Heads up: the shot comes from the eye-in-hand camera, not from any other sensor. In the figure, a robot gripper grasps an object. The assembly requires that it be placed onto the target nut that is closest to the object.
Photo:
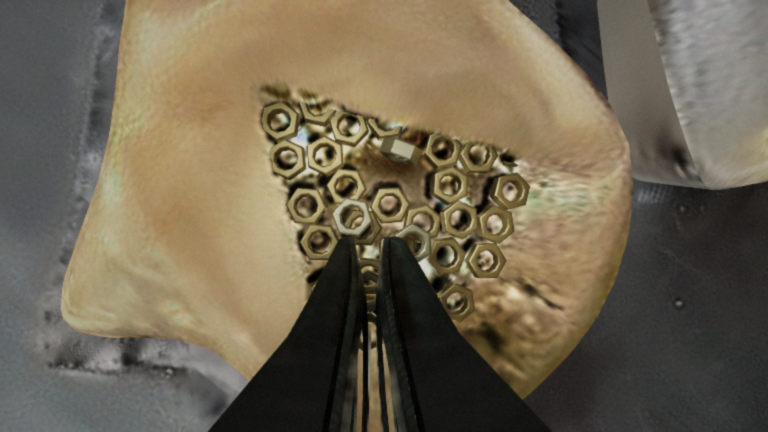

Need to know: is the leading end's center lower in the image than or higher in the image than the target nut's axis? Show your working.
Leading end at [368, 289], target nut at [368, 276]
Gap along the axis ≈ 1.8 mm
Pushed straight on, it lands at [368, 288]
Its miss has a component of 11.4 px down in the image
Scale that way ≈ 4.45 px/mm
Offset = 11.4 / 4.45 = 2.6 mm
Final answer: Lower
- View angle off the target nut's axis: 7°
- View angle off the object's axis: 7°
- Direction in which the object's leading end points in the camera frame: [-0.03, 0.03, 1.00]
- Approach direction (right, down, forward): [-0.09, 0.02, 1.00]
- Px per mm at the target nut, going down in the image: 4.4
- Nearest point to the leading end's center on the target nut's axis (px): [369, 277]
